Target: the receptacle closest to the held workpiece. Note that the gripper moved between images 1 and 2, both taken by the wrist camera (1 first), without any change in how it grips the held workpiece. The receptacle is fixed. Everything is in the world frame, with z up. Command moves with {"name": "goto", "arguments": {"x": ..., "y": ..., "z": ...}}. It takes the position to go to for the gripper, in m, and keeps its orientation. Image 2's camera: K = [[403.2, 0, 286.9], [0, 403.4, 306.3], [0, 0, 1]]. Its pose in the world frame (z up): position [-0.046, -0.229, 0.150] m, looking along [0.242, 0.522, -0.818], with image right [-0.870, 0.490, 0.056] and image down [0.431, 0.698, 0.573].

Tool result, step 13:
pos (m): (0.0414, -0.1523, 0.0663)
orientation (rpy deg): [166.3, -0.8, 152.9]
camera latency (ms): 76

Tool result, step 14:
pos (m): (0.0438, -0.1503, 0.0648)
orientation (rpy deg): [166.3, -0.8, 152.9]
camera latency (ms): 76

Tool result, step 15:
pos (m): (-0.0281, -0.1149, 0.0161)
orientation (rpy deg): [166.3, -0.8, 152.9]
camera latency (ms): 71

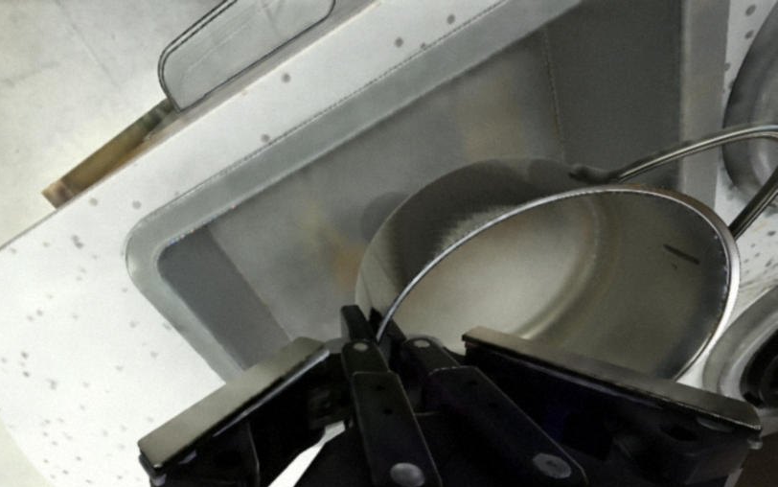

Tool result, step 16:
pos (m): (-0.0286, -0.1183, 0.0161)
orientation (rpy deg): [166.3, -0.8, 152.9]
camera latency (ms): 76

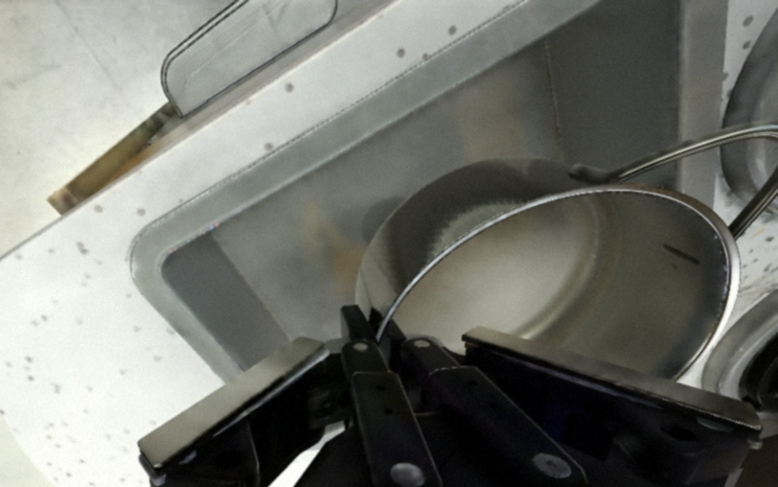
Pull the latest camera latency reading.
76 ms

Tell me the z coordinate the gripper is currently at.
0.0161 m

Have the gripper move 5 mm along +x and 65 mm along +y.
{"name": "goto", "arguments": {"x": -0.0236, "y": -0.0533, "z": 0.0161}}

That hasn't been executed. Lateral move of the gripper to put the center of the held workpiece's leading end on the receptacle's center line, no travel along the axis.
{"name": "goto", "arguments": {"x": -0.0102, "y": -0.1238, "z": 0.0161}}
